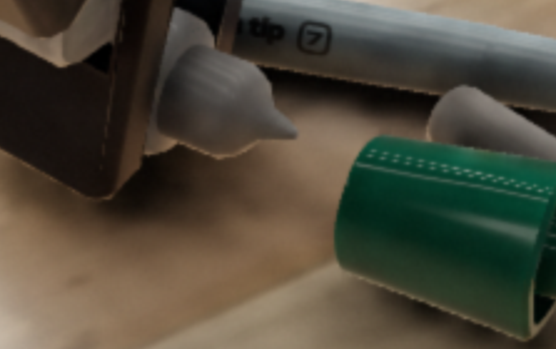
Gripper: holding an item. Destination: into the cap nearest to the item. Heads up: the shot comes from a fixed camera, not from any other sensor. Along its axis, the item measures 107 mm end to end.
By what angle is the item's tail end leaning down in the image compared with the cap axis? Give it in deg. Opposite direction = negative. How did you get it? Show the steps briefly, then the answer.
Leading end at [297, 135]
10 mm back along its center line: [222, 103]
If it were straight, that would be at [221, 114]
The difference has a component of 10.3 px up in the image
At about 8.48 px/mm, that's 10.3 / 8.48 = 1.2 mm
Its tail end leans asin(1.2 / 10) = 7° that way, so its leading end points down in the image
So: -7
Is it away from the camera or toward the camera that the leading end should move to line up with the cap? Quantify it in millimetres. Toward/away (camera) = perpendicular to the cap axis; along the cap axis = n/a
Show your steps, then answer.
Leading end at [297, 135], cap at [363, 202]
Gap along the axis ≈ 11.8 mm
Pushed straight in, it lands at [391, 161]
Its miss has a component of 15.9 px away from the camera
Scale that way ≈ 2.73 px/mm
Offset = 15.9 / 2.73 = 5.8 mm
So: toward, 5.8 mm
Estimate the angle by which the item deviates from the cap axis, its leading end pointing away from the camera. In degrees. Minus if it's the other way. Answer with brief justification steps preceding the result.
Leading end at [297, 135]
10 mm back along its center line: [222, 103]
If it were straight, that would be at [221, 114]
The difference has a component of 2.1 px toward the camera
At about 3.41 px/mm, that's 2.1 / 3.41 = 0.6 mm
Its tail end leans asin(0.6 / 10) = 3° that way, so its leading end points away from the camera
So: +3
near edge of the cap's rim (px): [343, 197]
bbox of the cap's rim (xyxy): [336, 141, 388, 263]
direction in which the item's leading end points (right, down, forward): [0.87, 0.38, -0.31]
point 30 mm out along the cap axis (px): [127, 133]
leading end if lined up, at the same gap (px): [266, 174]
